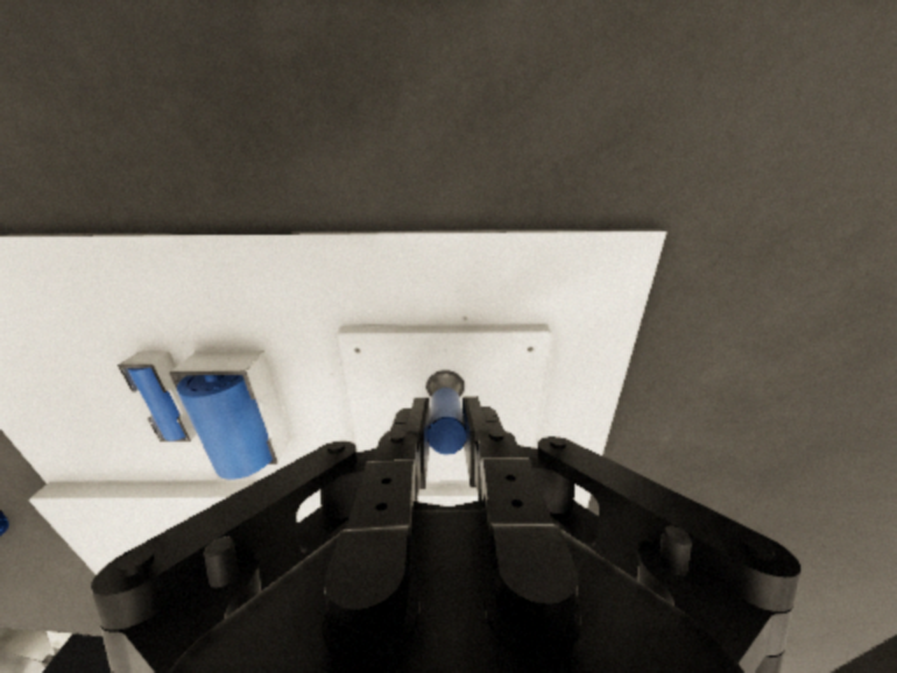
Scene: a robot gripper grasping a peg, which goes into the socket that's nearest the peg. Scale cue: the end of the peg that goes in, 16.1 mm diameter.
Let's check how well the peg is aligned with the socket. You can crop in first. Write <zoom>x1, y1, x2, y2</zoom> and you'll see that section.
<zoom>350, 320, 540, 510</zoom>
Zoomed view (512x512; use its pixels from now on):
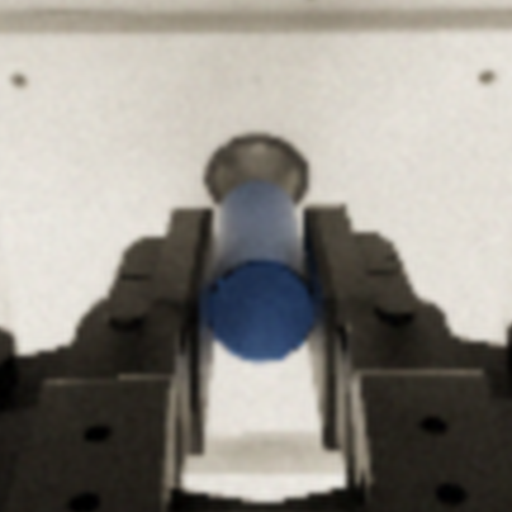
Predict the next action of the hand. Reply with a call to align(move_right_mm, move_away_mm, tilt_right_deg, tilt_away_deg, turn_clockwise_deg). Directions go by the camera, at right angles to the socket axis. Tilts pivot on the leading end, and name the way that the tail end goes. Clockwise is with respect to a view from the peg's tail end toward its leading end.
align(-0.2, -5.7, 0, 23, 0)
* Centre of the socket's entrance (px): [257, 178]
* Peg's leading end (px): [257, 217]
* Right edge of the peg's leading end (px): [297, 217]
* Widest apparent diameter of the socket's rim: 82 px
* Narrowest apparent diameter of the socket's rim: 66 px
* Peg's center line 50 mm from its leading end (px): [259, 312]
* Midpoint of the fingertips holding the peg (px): [260, 278]
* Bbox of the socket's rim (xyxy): [216, 144, 297, 210]
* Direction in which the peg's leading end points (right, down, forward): [-0.01, -0.09, 1.00]
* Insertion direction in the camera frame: [0.00, -0.47, 0.88]
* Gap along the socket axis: 5.5 mm
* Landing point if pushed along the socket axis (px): [257, 200]
